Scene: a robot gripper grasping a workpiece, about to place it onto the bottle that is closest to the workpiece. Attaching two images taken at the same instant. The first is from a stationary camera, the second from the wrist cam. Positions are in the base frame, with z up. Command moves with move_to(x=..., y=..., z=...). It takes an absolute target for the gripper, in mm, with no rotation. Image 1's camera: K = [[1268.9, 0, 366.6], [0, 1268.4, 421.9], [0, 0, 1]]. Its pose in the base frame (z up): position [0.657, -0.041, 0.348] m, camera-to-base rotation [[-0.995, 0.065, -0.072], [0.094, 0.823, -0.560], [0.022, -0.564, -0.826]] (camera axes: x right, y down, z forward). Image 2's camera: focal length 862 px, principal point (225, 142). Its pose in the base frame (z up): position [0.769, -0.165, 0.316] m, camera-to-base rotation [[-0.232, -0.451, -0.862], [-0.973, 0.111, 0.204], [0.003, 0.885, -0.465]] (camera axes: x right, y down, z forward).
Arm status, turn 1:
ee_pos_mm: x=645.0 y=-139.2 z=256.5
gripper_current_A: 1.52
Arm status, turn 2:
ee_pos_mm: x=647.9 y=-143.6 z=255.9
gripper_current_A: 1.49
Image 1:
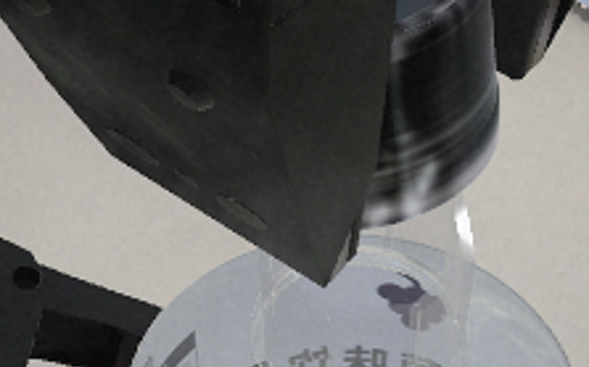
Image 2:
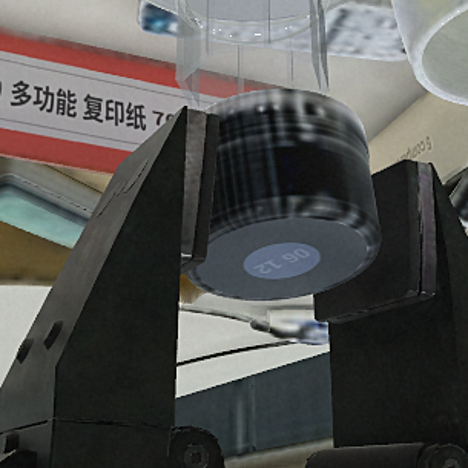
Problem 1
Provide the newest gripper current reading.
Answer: 1.49 A

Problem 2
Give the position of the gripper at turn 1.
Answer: x=645.0 y=-139.2 z=256.5

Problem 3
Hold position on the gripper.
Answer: move_to(x=647.9, y=-143.6, z=255.9)
